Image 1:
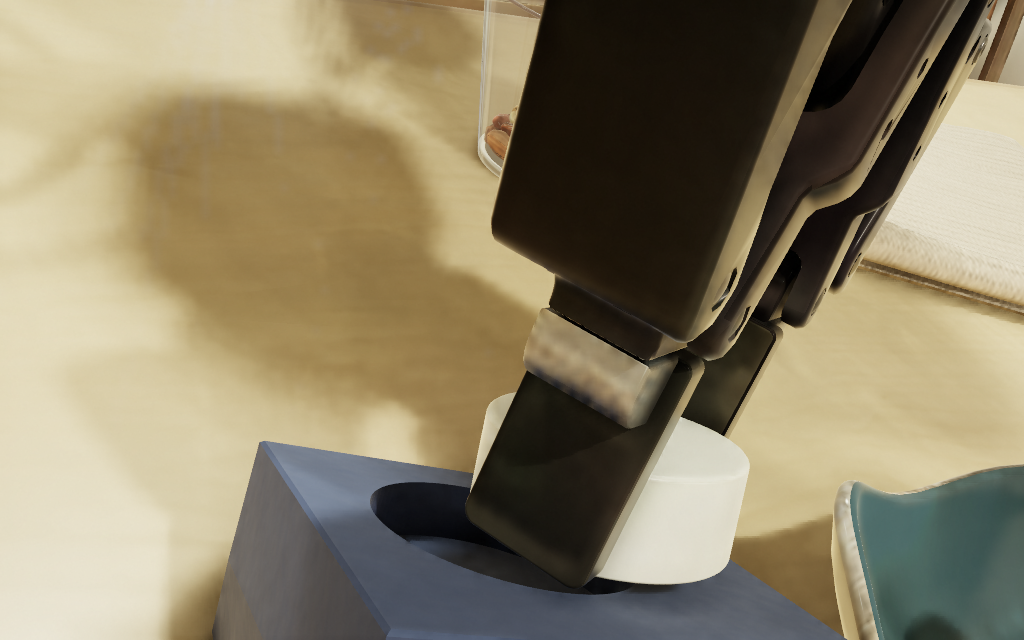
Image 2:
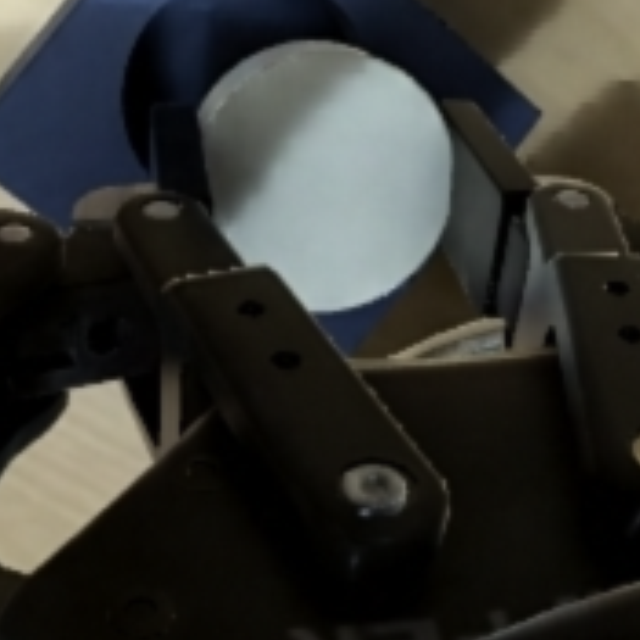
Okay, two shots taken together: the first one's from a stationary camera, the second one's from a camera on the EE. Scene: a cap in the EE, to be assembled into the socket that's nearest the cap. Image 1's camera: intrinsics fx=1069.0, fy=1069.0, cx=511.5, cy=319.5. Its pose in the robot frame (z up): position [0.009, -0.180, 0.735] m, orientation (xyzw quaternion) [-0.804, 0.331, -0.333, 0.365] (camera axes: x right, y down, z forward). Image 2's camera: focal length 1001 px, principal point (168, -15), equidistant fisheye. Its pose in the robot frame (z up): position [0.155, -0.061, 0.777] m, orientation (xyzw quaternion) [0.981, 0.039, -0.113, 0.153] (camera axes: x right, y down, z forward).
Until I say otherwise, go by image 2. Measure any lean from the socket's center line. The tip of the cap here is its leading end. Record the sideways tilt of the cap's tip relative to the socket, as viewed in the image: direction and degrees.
Right, 6°

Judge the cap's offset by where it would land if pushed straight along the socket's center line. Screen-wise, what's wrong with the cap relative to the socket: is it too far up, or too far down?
It's too far down on the screen.

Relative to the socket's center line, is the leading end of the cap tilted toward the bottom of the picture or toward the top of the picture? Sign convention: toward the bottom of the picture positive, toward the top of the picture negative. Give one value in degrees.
3

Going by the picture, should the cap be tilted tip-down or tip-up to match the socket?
tip-up
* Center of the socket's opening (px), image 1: (504, 533)
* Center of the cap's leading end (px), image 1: (597, 525)
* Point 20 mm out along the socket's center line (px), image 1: (538, 417)
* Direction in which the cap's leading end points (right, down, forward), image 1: [-0.18, 0.97, 0.18]
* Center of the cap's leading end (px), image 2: (309, 164)
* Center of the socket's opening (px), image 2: (250, 96)
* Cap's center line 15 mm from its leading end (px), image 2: (325, 183)
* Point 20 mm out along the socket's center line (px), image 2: (278, 119)
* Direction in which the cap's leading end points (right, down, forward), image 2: [-0.03, -0.02, 1.00]
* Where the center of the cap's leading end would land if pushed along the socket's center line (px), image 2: (302, 158)
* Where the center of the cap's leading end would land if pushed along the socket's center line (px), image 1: (590, 549)

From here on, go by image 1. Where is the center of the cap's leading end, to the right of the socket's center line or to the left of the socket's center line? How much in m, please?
Right, 0.014 m

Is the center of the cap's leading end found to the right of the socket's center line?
Yes
